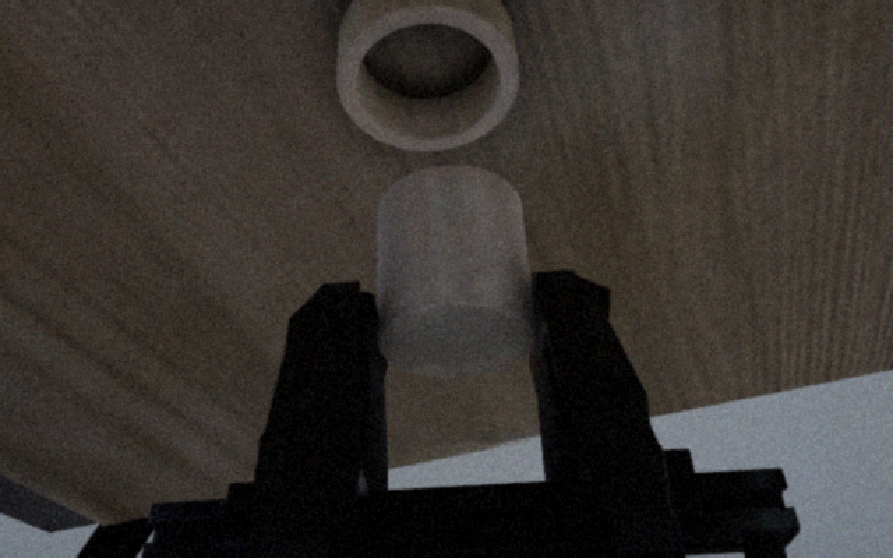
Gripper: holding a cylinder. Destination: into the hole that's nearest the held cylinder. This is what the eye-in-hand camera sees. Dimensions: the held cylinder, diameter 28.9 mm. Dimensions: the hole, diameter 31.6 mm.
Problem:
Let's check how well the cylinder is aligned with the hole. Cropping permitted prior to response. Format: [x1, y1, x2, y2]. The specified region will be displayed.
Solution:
[220, 0, 670, 450]
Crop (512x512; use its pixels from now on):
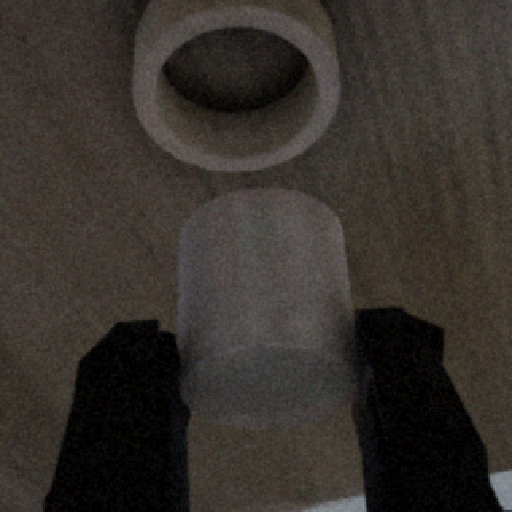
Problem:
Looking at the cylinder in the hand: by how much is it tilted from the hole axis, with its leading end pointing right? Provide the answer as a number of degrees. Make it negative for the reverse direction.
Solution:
0
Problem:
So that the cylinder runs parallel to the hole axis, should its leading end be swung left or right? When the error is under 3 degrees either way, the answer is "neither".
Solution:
neither
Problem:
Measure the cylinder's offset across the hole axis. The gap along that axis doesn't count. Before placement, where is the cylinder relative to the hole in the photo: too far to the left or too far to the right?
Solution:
It's too far to the right.
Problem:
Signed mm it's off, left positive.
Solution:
-2.9 mm
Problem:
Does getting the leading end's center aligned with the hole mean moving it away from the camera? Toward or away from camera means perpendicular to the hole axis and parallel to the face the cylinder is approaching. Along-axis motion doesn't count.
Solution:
No
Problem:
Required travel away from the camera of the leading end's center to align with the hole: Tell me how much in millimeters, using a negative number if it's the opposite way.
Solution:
-3.2
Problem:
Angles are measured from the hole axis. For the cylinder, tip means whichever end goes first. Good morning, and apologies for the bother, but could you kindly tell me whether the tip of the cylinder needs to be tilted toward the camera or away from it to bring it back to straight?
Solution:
Away
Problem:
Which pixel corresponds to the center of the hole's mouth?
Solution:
(237, 97)
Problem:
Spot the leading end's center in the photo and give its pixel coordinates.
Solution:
(261, 240)
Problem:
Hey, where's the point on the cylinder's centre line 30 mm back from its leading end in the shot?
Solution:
(269, 390)
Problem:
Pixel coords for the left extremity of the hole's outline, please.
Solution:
(155, 102)
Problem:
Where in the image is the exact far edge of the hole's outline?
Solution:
(241, 158)
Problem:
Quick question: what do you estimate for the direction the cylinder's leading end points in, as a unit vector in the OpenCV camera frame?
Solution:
[-0.04, -0.84, 0.54]
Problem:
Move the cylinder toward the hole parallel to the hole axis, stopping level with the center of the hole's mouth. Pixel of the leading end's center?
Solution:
(252, 109)
